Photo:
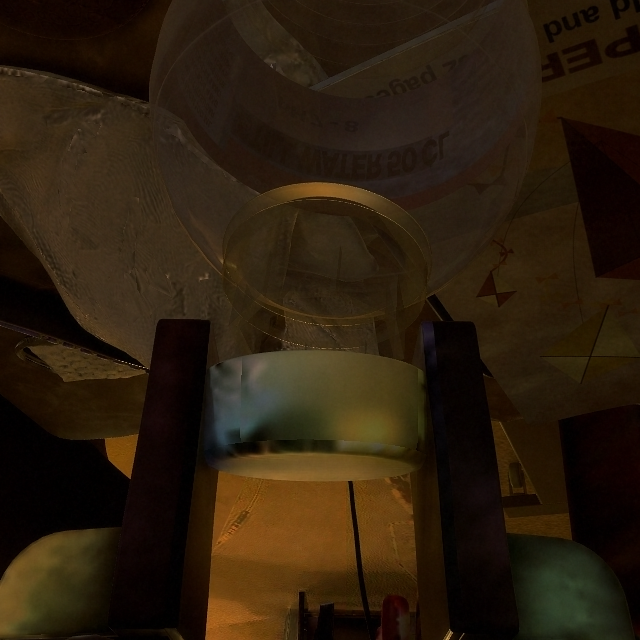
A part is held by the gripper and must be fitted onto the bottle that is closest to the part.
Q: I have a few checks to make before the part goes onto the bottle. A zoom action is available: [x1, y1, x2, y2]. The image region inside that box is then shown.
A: [200, 240, 510, 550]
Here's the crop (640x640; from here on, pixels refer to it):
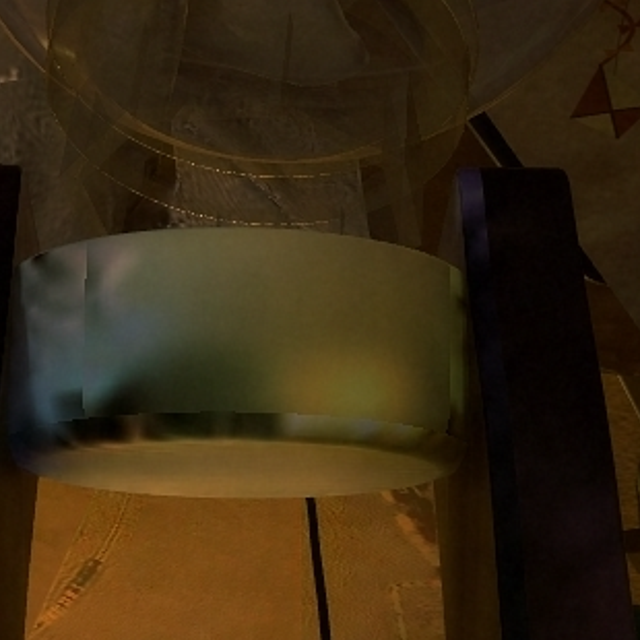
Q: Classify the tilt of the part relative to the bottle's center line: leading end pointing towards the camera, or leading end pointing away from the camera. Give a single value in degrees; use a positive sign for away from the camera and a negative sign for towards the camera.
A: -16
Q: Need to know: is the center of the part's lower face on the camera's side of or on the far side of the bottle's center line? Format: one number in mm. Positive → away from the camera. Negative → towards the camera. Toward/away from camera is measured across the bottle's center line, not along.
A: 0.0
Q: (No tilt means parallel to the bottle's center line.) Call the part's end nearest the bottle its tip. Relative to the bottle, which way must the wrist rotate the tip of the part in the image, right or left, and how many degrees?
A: Right, 5 degrees
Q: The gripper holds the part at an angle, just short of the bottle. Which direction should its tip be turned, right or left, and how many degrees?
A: Right, 5 degrees
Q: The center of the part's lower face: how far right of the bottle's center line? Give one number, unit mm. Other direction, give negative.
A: 0.3
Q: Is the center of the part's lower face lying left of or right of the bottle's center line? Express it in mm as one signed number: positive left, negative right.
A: -0.3
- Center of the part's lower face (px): [239, 294]
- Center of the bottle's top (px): [243, 211]
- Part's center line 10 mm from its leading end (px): [236, 455]
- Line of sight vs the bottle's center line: 56 degrees
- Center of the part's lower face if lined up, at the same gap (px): [233, 293]
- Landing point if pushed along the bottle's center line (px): [248, 211]
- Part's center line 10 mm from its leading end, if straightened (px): [222, 440]
